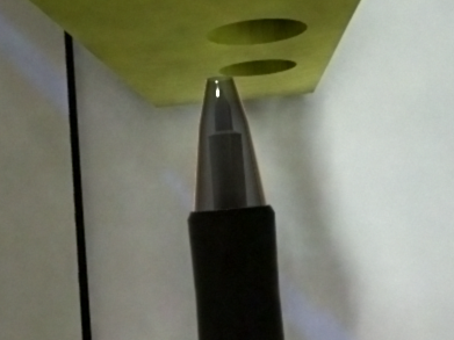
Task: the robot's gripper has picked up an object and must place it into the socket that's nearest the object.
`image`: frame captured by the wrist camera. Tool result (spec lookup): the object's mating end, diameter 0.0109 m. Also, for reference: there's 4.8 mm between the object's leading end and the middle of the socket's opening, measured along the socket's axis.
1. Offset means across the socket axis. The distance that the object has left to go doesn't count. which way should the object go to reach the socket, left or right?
right
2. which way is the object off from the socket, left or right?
left
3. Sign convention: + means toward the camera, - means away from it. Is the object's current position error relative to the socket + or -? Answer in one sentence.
The error is -.
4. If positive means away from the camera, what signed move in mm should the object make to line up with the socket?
-3.4 mm
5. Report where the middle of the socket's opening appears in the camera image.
(256, 32)
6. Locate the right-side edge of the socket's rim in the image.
(307, 28)
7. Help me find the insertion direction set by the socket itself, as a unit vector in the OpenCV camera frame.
[-0.09, -0.99, 0.09]
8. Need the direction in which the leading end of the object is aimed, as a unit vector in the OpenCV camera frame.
[-0.09, -0.99, 0.09]
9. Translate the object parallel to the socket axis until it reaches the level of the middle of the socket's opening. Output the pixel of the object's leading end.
(216, 42)
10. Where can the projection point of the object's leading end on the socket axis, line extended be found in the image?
(260, 69)
